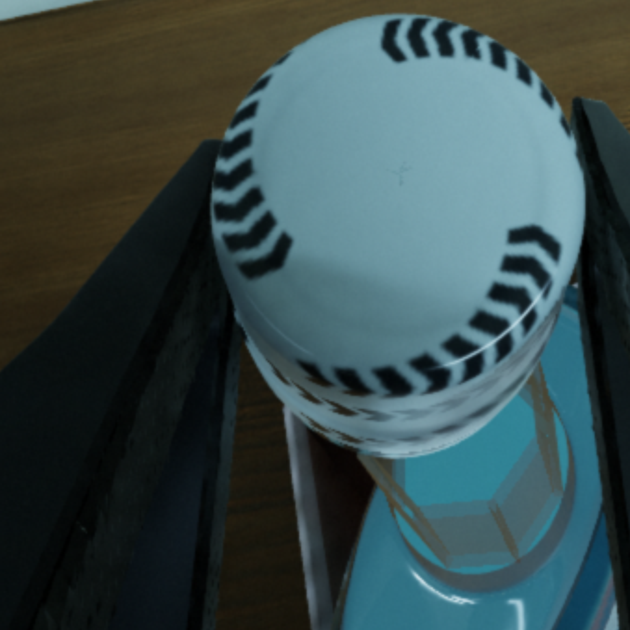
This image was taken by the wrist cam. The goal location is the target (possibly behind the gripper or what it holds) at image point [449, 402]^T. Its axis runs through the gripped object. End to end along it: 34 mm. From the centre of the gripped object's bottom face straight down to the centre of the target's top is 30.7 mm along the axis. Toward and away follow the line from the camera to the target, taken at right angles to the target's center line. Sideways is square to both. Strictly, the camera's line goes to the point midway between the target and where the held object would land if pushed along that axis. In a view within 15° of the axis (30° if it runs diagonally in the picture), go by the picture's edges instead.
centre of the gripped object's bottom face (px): (398, 283)
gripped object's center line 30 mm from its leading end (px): (399, 188)
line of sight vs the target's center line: 20.1°
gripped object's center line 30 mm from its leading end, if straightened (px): (330, 134)
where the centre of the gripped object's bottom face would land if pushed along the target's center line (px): (444, 384)
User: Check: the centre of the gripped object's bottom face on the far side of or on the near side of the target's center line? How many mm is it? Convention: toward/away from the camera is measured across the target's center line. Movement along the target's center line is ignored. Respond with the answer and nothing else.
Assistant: far side, 2 mm
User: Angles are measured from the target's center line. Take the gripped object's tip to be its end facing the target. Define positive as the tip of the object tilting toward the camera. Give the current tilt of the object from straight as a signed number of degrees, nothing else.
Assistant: -14.3
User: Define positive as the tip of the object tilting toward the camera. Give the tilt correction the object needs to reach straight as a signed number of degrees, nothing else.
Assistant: 14.3
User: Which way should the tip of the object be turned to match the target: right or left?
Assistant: Right
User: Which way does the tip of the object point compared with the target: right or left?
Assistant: Left
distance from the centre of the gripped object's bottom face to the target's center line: 2 mm
